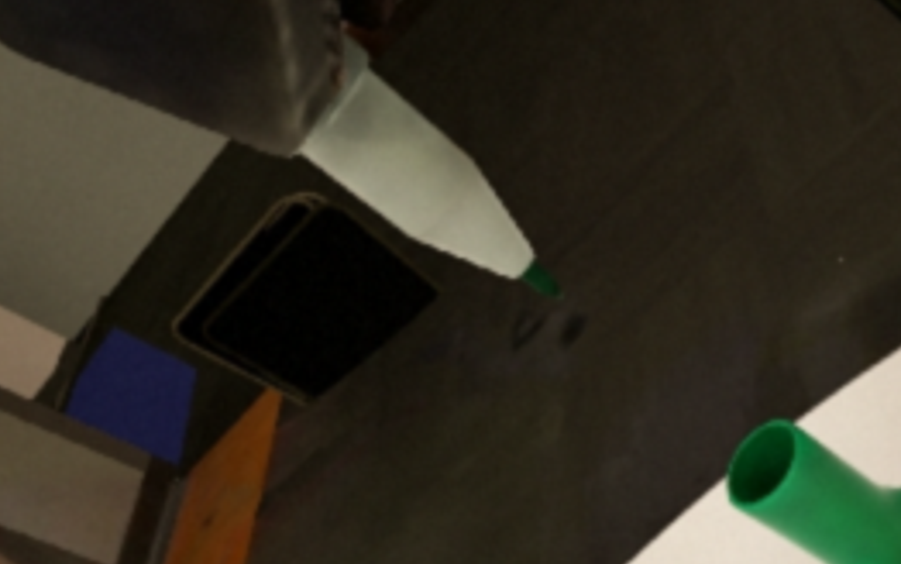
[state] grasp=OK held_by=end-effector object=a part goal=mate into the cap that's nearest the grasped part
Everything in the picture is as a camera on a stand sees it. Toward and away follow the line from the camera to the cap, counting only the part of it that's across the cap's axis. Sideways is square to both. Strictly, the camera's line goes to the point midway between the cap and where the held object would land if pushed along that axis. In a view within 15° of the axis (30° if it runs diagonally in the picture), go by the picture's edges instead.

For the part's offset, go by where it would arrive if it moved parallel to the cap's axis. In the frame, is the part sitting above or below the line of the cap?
Above
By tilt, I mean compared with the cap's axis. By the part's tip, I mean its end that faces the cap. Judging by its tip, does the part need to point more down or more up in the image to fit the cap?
up
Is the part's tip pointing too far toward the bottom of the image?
Yes
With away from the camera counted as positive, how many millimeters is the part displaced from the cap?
2 mm
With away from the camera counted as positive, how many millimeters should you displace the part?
-2 mm
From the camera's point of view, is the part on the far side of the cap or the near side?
The far side
